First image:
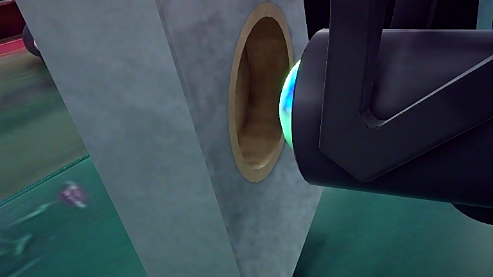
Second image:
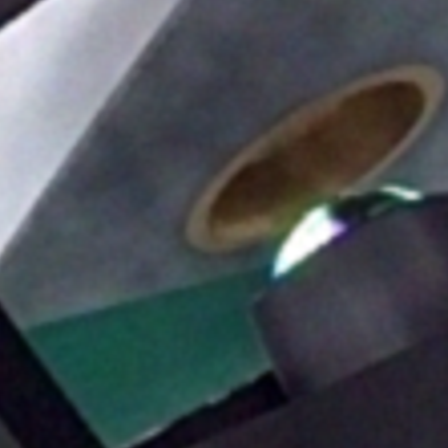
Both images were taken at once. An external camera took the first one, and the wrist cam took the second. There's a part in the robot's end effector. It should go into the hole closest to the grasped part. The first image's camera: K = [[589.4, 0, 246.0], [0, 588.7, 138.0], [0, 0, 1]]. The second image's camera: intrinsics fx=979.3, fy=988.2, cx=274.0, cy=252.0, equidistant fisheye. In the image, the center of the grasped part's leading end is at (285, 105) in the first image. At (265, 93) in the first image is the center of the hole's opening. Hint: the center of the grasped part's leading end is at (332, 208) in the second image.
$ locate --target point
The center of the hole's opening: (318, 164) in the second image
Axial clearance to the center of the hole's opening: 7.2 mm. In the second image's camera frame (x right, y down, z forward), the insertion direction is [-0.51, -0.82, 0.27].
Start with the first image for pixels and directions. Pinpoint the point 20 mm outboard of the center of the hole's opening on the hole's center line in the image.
(331, 98)
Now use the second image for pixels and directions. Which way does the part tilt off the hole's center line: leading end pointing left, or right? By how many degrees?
4° right
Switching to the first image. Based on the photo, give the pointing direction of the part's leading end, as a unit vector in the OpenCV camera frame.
[-0.89, -0.09, 0.44]
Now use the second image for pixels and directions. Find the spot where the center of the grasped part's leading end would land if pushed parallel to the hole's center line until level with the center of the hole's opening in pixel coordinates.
(311, 175)
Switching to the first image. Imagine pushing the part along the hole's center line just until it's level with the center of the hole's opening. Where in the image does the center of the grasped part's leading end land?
(262, 103)
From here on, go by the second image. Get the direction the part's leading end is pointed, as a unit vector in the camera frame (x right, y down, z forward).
[-0.44, -0.85, 0.28]
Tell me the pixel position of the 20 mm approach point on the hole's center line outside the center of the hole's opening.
(379, 258)
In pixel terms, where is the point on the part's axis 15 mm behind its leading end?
(372, 281)
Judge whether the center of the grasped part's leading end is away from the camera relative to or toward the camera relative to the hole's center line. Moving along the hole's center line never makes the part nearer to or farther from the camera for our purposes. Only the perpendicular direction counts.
Away
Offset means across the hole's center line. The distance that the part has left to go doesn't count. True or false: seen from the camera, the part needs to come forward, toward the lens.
True
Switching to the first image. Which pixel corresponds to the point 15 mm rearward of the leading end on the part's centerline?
(335, 108)
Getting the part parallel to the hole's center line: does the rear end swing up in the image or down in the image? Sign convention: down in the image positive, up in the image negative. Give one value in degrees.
1
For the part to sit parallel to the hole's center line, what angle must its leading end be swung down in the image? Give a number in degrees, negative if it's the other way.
-1
